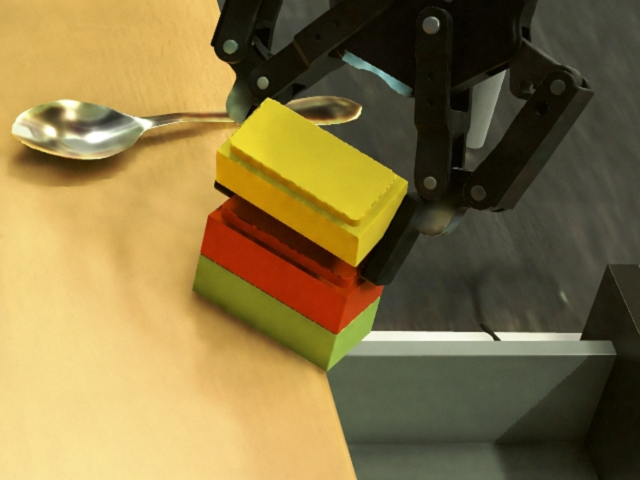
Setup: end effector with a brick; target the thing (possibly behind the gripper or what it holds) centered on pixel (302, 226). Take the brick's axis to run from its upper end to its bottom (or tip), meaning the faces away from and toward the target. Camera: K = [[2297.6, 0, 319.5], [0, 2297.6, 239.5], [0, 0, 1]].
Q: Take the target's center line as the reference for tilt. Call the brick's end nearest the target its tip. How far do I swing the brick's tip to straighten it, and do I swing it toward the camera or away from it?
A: 17°, toward the camera
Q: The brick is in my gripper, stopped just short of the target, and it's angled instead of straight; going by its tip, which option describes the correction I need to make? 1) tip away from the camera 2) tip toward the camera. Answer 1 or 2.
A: 2
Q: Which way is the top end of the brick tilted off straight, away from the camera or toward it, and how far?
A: Toward the camera, 17 degrees
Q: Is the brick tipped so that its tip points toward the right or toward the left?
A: Its tip points toward the right.
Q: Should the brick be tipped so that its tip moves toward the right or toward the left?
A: Its tip should move toward the left.
